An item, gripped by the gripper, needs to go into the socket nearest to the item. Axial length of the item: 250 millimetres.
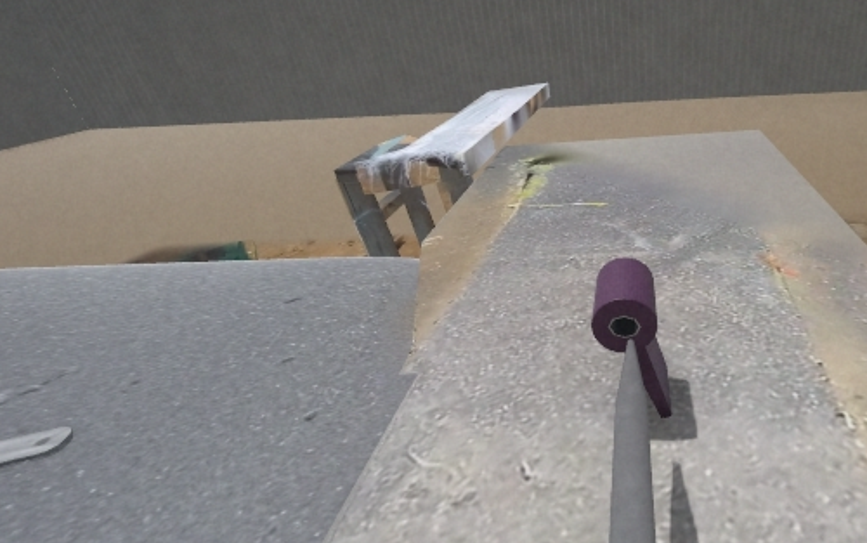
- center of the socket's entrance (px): x=624, y=327
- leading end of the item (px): x=630, y=341
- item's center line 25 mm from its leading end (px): x=631, y=401
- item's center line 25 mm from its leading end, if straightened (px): x=631, y=401
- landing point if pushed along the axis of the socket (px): x=630, y=322

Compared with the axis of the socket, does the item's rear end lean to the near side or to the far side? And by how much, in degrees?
0.4° to the far side

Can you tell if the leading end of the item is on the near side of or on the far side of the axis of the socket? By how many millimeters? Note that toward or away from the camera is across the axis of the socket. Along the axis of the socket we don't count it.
2 mm to the near side

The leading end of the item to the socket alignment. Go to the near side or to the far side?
far side

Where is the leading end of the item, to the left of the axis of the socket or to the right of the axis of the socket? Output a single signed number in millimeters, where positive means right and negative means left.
+2

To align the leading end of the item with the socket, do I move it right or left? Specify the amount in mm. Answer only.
2 mm left
